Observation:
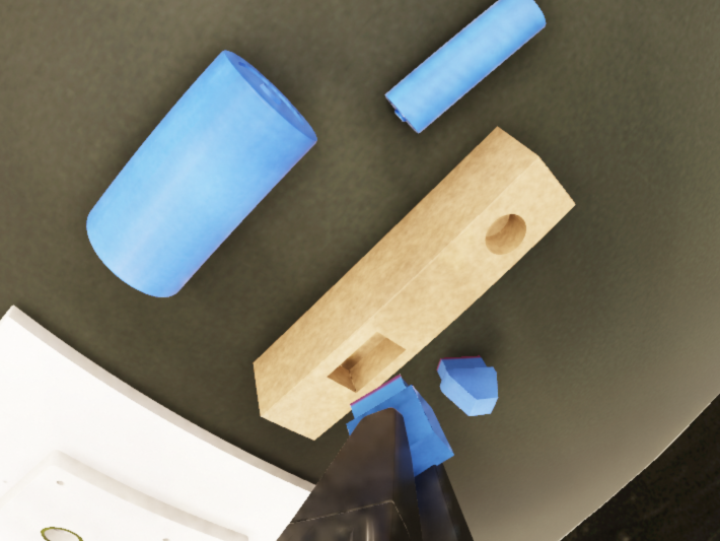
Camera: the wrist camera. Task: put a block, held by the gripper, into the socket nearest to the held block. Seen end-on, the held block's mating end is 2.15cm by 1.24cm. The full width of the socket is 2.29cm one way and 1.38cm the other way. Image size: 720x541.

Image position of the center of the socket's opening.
(366, 363)

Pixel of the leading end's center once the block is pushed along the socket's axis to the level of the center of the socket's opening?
(366, 358)

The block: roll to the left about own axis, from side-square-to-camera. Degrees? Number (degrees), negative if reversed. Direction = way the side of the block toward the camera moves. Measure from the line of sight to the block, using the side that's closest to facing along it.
15

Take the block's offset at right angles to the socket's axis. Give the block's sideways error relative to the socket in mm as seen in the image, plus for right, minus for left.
+1 mm

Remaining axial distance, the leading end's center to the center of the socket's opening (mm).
17 mm

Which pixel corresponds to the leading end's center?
(381, 396)

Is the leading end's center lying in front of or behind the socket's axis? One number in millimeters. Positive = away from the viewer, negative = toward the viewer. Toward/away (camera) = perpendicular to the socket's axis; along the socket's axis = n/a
-2

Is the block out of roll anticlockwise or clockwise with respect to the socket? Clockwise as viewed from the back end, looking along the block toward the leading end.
clockwise

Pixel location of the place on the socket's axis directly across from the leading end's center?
(380, 401)

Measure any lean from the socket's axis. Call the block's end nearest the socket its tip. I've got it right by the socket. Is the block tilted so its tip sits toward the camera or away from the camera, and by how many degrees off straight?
Tip away from the camera, 5°

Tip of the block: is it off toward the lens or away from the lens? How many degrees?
Away from the lens, 5°
